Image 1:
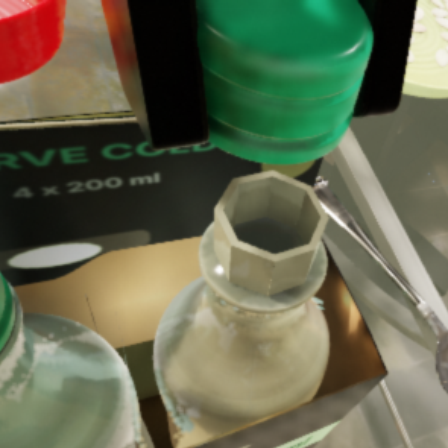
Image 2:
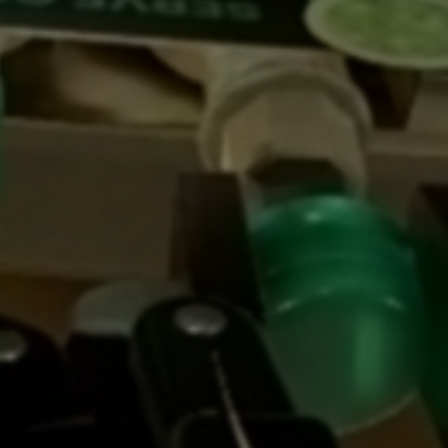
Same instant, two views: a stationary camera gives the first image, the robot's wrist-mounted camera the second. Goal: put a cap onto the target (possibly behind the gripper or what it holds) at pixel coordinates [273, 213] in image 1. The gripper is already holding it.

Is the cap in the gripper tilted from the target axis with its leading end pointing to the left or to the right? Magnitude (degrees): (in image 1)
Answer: Right, 1°
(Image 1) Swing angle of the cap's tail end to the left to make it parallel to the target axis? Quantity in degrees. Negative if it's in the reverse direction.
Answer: -1
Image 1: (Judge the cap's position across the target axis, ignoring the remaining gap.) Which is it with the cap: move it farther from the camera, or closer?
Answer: Move it closer to the camera, 4.9 mm.
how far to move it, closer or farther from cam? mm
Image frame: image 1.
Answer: closer, 4.9 mm
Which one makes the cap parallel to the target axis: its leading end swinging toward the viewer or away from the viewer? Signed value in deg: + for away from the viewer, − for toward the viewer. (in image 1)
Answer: 1
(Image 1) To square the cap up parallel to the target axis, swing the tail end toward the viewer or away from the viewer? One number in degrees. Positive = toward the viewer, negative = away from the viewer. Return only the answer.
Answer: 1
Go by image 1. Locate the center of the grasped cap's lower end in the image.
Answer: (267,104)
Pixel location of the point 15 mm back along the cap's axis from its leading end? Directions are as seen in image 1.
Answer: (277,14)
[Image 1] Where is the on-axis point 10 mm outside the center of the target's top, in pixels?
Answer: (279,179)
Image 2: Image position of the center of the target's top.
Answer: (296,203)
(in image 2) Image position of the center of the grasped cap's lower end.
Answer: (313,272)
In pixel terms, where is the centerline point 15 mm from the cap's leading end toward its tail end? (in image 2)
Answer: (327,356)
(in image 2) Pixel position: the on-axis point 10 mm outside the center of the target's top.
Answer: (304,250)
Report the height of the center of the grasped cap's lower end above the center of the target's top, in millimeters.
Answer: 20.9 mm
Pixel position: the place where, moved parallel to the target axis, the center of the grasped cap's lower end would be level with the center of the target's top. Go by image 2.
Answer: (295,169)
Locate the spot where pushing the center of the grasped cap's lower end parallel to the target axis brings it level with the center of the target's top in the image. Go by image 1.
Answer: (256,189)
